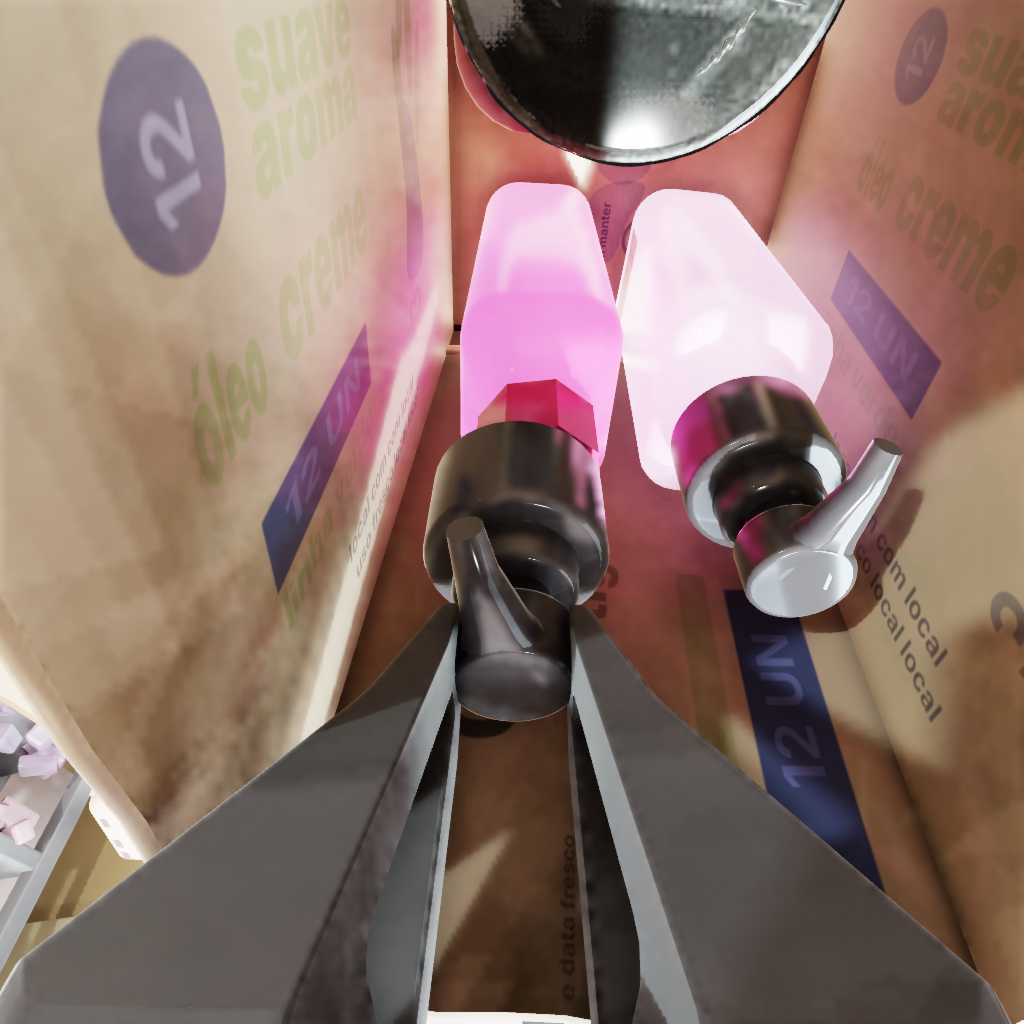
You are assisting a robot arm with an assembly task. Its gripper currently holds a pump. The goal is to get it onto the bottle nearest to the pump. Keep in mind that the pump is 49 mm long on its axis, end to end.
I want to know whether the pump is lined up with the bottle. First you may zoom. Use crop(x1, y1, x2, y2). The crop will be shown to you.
crop(340, 380, 760, 800)
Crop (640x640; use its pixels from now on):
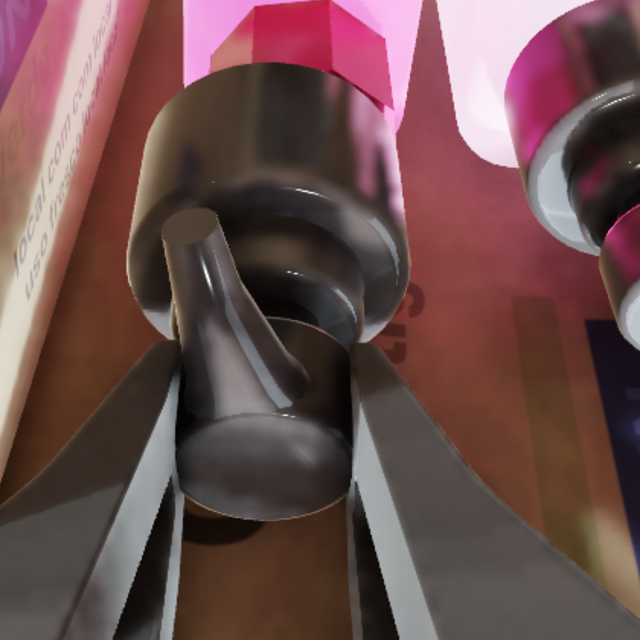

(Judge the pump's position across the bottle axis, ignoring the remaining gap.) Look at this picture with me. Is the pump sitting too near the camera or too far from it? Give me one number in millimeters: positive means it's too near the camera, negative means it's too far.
+4 mm

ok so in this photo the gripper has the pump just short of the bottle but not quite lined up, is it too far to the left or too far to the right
too far to the left

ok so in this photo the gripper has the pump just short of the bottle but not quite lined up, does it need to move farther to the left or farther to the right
farther to the right

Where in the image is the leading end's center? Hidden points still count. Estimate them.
(270,168)

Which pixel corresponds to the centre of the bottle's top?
(301,150)

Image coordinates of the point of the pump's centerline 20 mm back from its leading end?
(268,270)

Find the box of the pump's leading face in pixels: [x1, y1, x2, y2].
[144, 62, 397, 258]

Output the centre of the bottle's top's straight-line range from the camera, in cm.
15.3 cm

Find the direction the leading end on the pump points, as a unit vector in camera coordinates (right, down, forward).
[0.02, -0.66, 0.75]

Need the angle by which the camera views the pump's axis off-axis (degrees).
39.6

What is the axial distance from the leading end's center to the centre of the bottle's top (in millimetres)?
9

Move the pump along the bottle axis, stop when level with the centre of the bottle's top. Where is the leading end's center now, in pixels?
(271,130)

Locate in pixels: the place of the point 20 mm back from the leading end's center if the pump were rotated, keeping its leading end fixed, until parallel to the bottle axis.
(267,270)

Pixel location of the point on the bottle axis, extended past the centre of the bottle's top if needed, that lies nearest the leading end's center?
(301,188)

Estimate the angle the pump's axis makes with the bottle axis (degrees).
0.4
